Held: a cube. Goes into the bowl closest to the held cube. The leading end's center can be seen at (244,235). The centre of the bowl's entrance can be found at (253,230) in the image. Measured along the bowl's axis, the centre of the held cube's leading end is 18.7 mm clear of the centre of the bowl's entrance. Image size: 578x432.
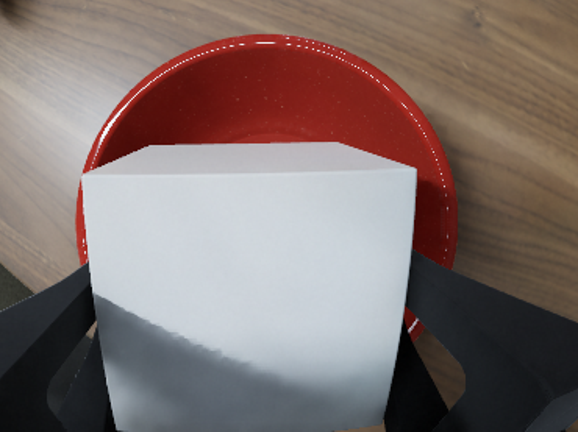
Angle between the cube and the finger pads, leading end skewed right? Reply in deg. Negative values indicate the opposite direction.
0
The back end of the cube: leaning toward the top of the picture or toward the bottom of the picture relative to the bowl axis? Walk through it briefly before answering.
Leading end at (244,235)
50 mm back along its center line: (249,297)
If it were straight, that would be at (205,253)
The difference has a component of 44.8 px toward the bottom of the picture
At about 4.07 px/mm, that's 44.8 / 4.07 = 11.0 mm
Its back end leans asin(11.0 / 50) = 13° that way, so its leading end points toward the top of the picture
Answer: Down
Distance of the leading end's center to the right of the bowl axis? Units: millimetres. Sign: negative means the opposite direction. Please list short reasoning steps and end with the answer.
Leading end at (244,235), bowl at (253,230)
Gap along the axis ≈ 18.7 mm
Pushed straight in, it lands at (253,231)
Its miss has a component of 0.2 px left
Scale that way ≈ 2.47 px/mm
Offset = 0.2 / 2.47 = 0.1 mm
Answer: -0.1
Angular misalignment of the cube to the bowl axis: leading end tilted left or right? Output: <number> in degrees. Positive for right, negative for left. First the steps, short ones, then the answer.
Leading end at (244,235)
50 mm back along its center line: (249,297)
If it were straight, that would be at (205,253)
The difference has a component of 42.0 px right
At about 4.13 px/mm, that's 42.0 / 4.13 = 10.2 mm
Its back end leans asin(10.2 / 50) = 12° that way, so its leading end points left
Answer: -12
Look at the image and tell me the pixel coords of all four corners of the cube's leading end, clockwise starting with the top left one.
(149,145), (337,141), (330,311), (159,314)
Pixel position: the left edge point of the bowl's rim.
(88,224)
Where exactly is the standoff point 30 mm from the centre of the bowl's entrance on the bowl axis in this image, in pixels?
(238,237)
